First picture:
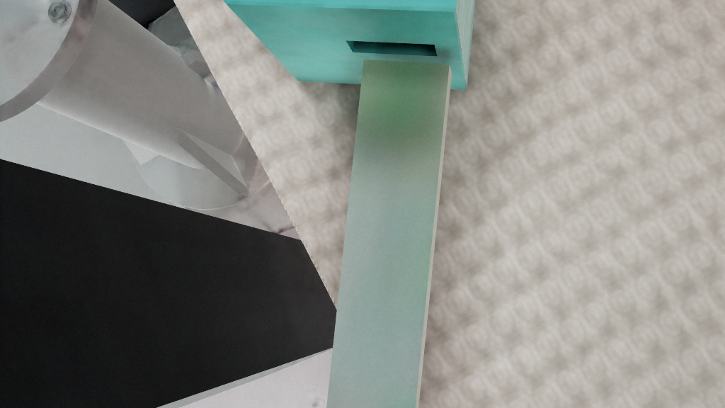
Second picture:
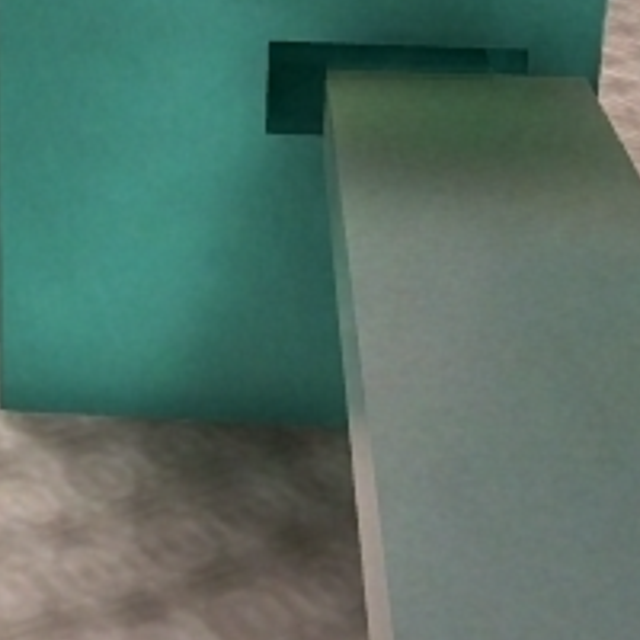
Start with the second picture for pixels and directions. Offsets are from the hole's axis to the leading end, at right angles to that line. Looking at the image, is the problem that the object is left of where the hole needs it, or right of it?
It's right of it.

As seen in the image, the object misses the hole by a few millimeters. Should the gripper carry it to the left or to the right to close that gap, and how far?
To the left, 4.2 mm

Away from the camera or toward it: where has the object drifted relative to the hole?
Away from it

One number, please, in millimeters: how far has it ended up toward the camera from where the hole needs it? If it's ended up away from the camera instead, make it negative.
-1.8 mm

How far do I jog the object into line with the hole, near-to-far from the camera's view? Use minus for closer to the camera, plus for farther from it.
-1.8 mm
